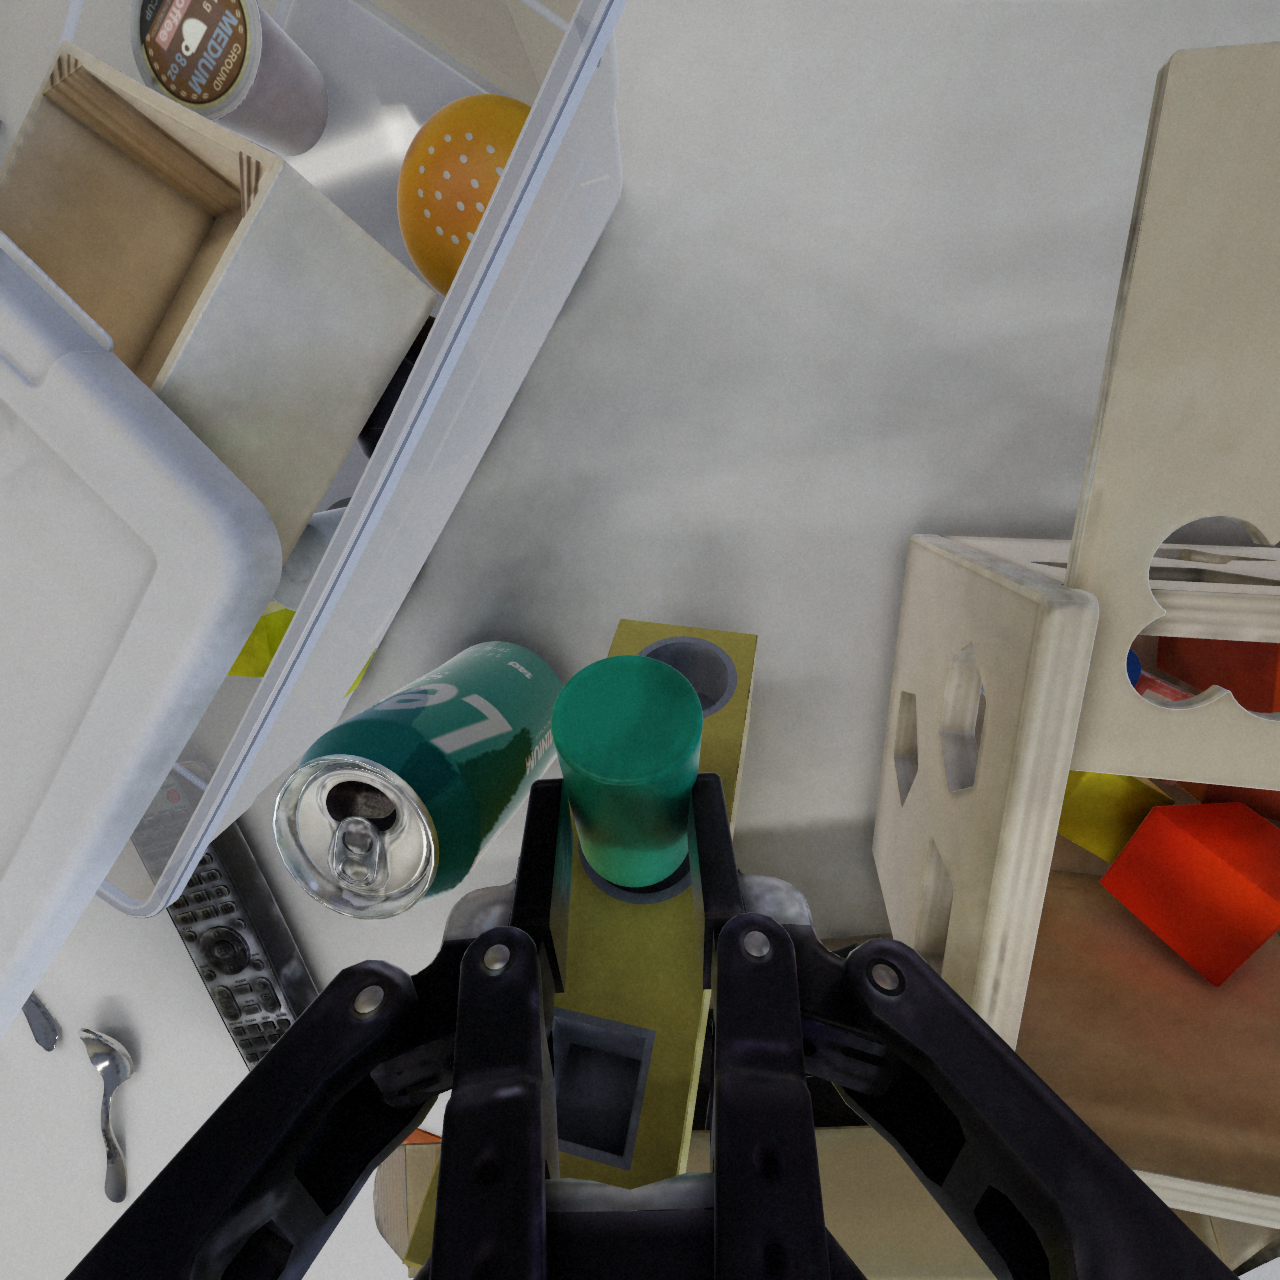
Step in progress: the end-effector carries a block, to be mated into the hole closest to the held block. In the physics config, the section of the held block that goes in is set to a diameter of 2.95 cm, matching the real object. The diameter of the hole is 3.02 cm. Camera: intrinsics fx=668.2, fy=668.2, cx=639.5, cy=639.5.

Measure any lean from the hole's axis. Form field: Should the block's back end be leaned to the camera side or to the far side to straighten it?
The back end should be leaned 5° to the far side.

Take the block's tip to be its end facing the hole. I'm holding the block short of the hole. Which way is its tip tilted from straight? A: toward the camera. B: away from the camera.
B

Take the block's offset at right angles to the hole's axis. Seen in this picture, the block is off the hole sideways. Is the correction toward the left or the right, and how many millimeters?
Toward the right, 2 mm

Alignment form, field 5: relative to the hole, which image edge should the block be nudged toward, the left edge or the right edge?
Right edge

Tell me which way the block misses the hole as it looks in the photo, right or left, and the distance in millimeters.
Left, 2 millimeters
